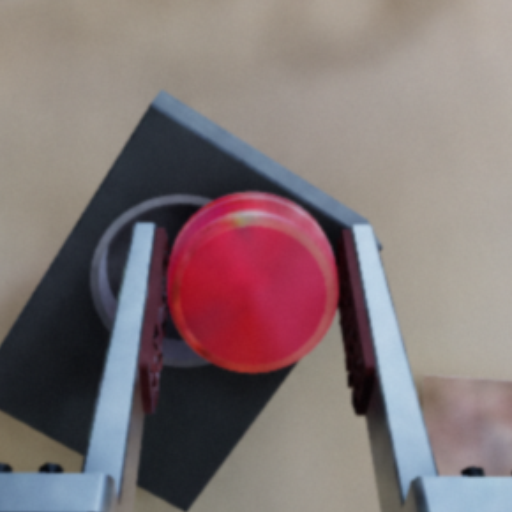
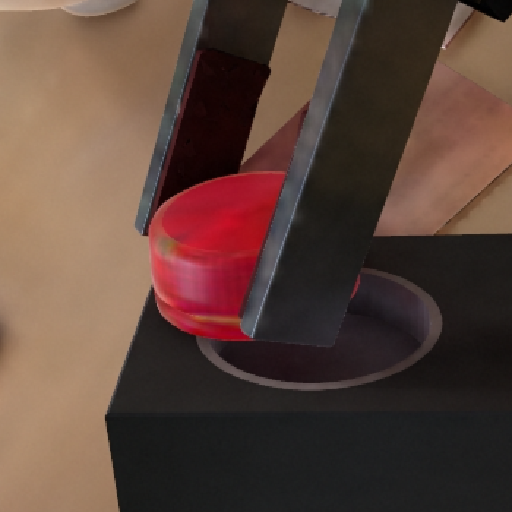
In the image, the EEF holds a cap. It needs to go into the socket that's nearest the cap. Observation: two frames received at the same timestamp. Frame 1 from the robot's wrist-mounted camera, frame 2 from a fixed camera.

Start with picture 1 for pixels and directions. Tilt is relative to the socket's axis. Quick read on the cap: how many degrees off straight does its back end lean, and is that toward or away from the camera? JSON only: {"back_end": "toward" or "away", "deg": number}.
{"back_end": "toward", "deg": 3}

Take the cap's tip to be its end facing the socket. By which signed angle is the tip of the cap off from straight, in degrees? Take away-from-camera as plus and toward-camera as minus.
+3°

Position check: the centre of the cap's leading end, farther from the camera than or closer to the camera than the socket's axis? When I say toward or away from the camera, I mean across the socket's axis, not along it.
closer

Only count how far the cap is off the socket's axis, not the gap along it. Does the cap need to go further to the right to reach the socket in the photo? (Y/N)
N

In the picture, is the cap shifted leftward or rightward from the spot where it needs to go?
It's shifted rightward.
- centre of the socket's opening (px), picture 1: (182, 283)
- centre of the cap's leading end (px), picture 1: (251, 271)
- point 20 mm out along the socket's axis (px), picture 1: (175, 319)
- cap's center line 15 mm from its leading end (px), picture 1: (252, 293)
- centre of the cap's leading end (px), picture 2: (257, 286)
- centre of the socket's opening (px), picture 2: (317, 321)
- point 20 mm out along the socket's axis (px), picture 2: (312, 227)
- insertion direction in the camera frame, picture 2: [0.07, 0.87, 0.48]
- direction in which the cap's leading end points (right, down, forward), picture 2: [0.12, 0.86, 0.49]
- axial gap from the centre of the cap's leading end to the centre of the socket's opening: 1.0 mm
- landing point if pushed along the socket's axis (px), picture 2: (257, 291)
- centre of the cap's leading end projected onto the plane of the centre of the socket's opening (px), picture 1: (251, 269)

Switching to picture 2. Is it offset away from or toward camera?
Away

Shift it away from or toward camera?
Toward
